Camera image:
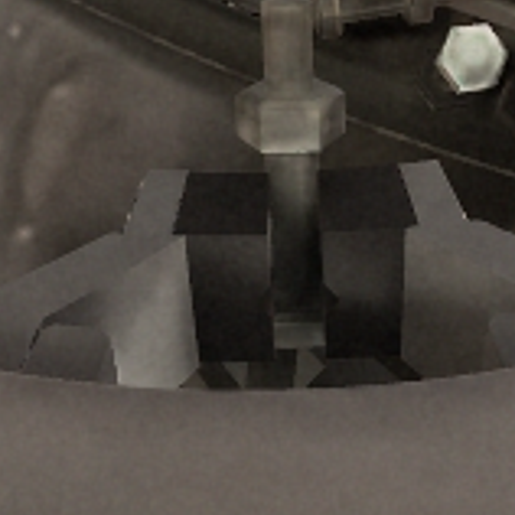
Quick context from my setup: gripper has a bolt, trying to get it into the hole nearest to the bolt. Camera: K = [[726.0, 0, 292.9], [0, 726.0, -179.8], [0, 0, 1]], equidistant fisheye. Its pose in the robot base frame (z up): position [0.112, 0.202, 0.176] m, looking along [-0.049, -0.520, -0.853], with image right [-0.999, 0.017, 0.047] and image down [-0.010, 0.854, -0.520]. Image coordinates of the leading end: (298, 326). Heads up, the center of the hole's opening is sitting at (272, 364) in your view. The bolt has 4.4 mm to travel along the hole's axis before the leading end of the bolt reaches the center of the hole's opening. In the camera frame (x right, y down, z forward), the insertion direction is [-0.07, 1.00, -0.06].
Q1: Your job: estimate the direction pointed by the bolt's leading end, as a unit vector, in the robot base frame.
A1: [-0.04, 0.88, -0.47]
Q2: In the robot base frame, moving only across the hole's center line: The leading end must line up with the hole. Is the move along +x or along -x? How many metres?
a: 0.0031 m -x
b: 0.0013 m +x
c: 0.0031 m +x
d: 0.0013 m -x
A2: c
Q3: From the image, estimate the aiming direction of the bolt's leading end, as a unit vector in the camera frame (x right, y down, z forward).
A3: [0.03, 1.00, -0.06]
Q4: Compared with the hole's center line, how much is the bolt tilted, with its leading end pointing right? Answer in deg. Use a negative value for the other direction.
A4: +6
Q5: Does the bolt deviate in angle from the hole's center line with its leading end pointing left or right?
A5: Right
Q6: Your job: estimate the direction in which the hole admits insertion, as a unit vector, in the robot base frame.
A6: [0.06, 0.88, -0.47]
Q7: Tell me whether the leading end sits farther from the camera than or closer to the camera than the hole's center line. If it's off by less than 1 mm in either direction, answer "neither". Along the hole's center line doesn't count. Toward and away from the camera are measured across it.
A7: Farther
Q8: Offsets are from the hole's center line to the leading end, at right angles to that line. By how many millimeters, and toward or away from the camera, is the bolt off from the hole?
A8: 3.4 mm away from the camera.
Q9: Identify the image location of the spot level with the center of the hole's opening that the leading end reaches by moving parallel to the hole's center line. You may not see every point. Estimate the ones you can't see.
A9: (295, 351)
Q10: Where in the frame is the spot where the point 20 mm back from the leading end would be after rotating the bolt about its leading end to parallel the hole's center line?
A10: (310, 196)
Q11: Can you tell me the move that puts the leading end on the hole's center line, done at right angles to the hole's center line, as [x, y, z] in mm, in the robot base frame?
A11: [3.1, 1.3, 2.9]
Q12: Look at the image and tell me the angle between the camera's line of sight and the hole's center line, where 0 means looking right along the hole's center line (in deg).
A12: 50
